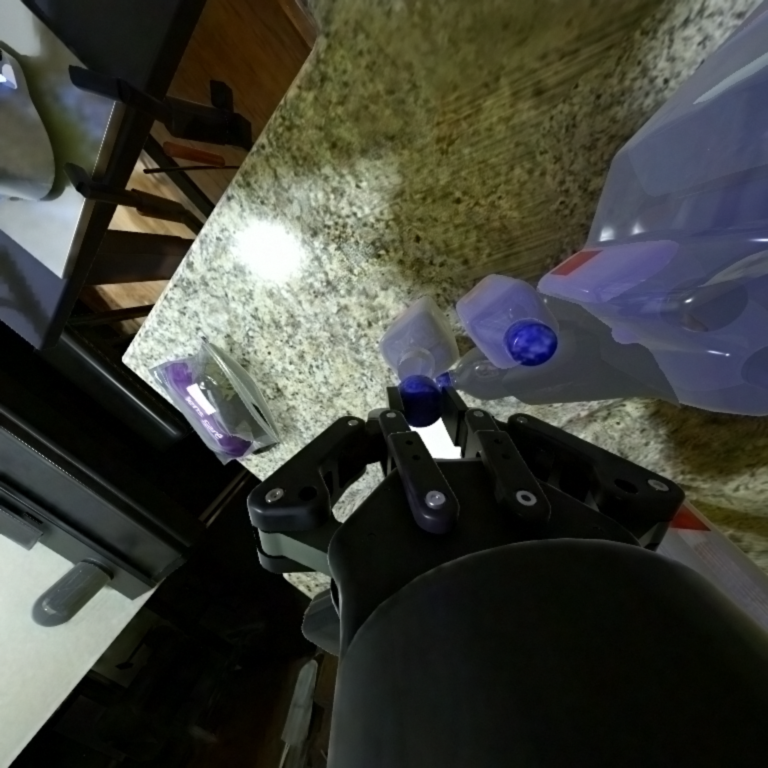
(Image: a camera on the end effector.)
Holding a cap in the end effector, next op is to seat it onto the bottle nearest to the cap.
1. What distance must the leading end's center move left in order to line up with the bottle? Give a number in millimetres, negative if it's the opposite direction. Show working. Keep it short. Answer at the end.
Leading end at (417, 395), bottle at (414, 372)
Gap along the axis ≈ 26.9 mm
Pushed straight on, it lands at (418, 379)
Its miss has a component of 4.7 px right
Scale that way ≈ 1.31 px/mm
Offset = 4.7 / 1.31 = 3.6 mm
Answer: 3.6
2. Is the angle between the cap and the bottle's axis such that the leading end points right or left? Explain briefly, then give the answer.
Leading end at (417, 395)
10 mm back along its center line: (419, 402)
If it were straight, that would be at (416, 402)
The difference has a component of 2.9 px right
At about 1.57 px/mm, that's 2.9 / 1.57 = 1.8 mm
Its tail end leans asin(1.8 / 10) = 10° that way, so its leading end points left
Answer: left
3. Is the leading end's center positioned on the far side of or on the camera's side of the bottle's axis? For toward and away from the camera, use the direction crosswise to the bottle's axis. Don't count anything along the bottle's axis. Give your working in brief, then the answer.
Leading end at (417, 395), bottle at (414, 372)
Gap along the axis ≈ 26.9 mm
Pushed straight on, it lands at (418, 379)
Its miss has a component of 6.2 px away from the camera
Scale that way ≈ 1.2 px/mm
Offset = 6.2 / 1.2 = 5.2 mm
Answer: far side
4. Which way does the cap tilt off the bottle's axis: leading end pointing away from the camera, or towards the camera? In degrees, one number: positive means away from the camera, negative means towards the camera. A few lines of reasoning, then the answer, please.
Leading end at (417, 395)
10 mm back along its center line: (419, 402)
If it were straight, that would be at (416, 402)
The difference has a component of 0.7 px towards the camera
At about 1.36 px/mm, that's 0.7 / 1.36 = 0.5 mm
Its tail end leans asin(0.5 / 10) = 3° that way, so its leading end points away from the camera
Answer: 3
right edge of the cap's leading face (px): (439, 396)
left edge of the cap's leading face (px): (394, 394)
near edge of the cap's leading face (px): (419, 374)
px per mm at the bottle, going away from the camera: 1.2
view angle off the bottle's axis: 23 degrees
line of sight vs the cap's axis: 27 degrees
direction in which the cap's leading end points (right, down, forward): [-0.03, -0.39, 0.92]
